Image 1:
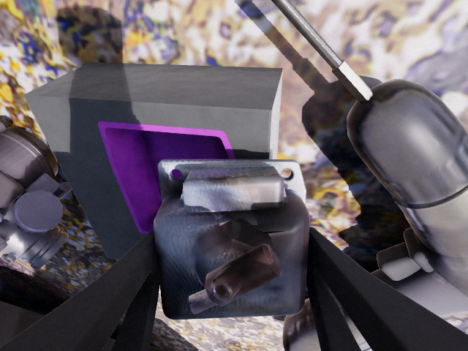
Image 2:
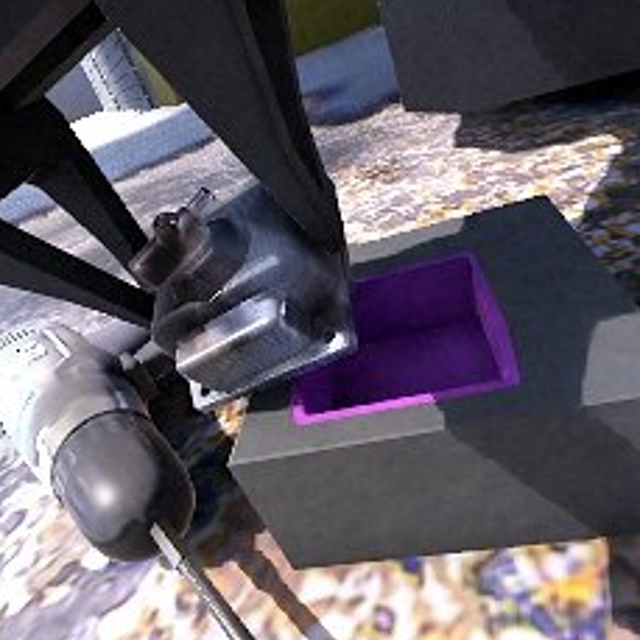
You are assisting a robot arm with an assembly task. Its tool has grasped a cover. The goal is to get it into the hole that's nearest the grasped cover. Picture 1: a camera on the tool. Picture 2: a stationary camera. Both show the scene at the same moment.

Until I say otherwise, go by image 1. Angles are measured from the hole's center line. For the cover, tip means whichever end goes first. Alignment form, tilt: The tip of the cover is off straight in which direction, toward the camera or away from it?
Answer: The tip is off straight by 25.3° away from the camera.

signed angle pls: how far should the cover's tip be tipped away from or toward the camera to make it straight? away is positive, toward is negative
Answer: -25.3°

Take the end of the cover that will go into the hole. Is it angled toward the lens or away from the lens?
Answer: Away from the lens

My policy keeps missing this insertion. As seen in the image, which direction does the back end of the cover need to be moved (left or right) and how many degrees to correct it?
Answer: Left, 4.5 degrees

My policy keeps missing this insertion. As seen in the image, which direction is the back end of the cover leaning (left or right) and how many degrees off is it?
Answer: Right, 4.5 degrees

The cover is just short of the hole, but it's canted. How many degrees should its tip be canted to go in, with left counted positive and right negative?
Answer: -4.5°

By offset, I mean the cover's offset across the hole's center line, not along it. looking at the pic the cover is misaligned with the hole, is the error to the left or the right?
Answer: to the right

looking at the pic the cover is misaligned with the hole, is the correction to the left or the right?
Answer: to the left
